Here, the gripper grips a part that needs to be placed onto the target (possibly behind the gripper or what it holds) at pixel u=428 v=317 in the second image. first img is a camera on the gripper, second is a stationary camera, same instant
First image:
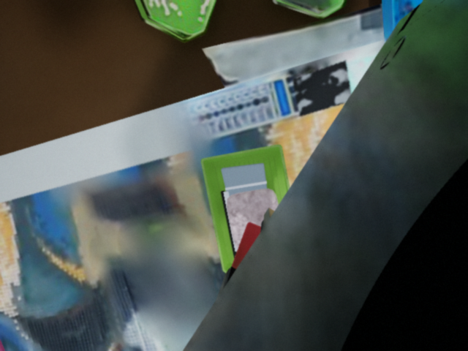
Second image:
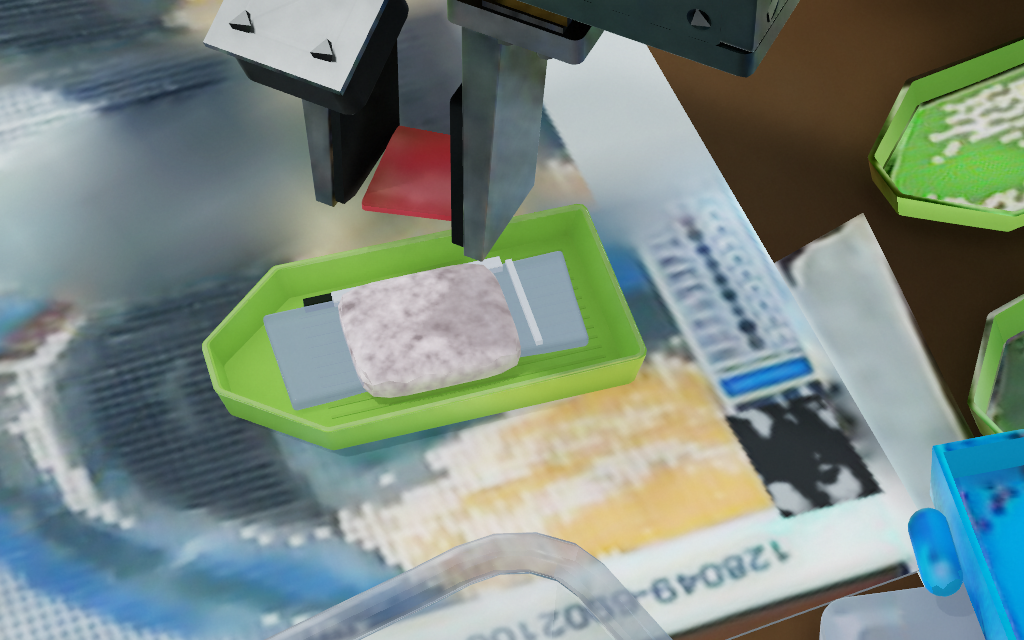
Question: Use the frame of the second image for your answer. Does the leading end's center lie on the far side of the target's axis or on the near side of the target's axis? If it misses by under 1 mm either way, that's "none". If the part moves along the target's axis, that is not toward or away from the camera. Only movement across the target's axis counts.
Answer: Near side

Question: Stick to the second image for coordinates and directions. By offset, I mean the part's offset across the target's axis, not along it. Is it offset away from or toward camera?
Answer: Toward
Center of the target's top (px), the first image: (254, 221)
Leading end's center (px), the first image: (264, 254)
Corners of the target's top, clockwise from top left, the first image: (226, 198), (273, 191), (282, 244), (236, 250)
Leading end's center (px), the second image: (431, 180)
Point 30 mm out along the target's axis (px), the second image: (423, 220)
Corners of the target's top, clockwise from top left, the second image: (339, 286), (484, 256), (519, 348), (370, 380)
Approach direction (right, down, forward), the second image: [0.02, 0.67, 0.74]
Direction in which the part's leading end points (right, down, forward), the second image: [-0.01, 0.67, 0.74]
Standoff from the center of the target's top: 50 mm
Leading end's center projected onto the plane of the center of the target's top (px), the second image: (440, 345)
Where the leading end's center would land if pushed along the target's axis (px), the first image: (268, 219)
